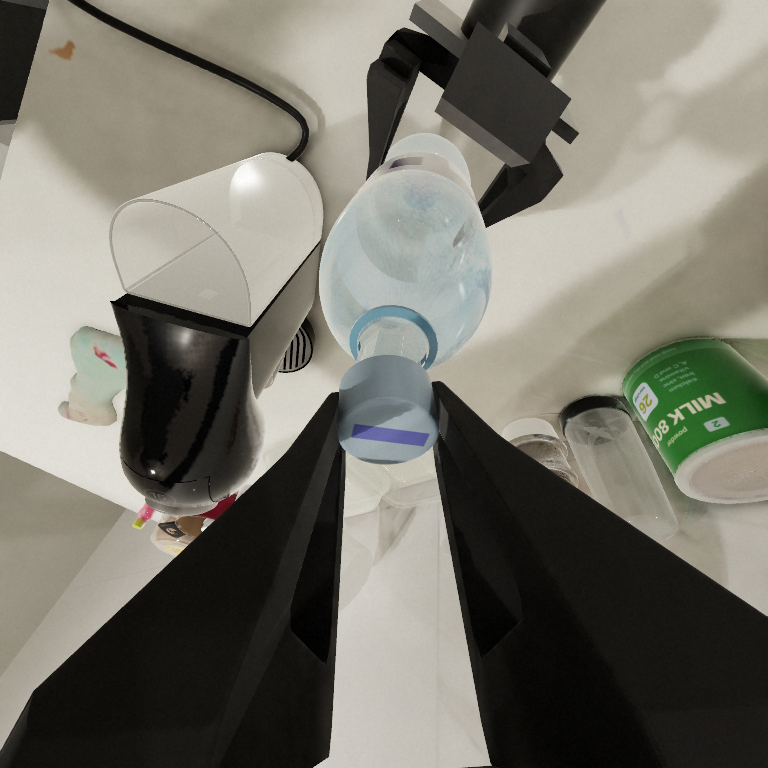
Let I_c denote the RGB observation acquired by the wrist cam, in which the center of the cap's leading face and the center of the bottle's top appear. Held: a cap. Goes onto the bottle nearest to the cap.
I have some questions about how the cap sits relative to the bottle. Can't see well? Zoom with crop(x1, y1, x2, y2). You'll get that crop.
crop(290, 330, 460, 500)
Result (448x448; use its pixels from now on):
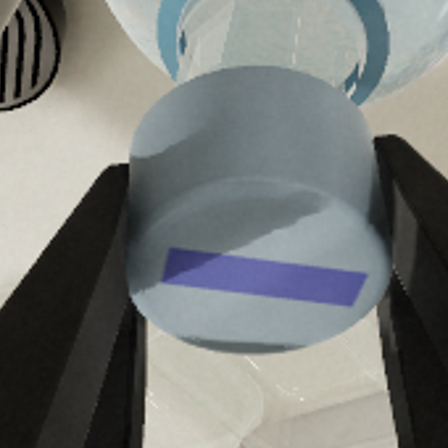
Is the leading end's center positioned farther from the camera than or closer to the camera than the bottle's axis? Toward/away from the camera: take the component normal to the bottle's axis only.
closer
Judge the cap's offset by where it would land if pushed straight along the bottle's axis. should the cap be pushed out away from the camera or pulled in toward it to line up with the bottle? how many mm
pushed out away from the camera, 2.1 mm
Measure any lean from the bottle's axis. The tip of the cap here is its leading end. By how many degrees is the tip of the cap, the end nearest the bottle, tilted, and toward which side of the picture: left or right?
9° to the left
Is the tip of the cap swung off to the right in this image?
No.
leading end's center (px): (252, 164)
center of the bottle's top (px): (255, 133)
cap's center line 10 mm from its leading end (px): (256, 227)
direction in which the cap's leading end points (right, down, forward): [-0.04, -0.66, 0.75]
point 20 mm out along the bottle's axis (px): (232, 256)
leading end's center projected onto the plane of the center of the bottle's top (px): (260, 121)
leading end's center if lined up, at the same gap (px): (247, 176)
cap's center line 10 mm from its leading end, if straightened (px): (241, 228)
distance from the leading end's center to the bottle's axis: 2.1 mm
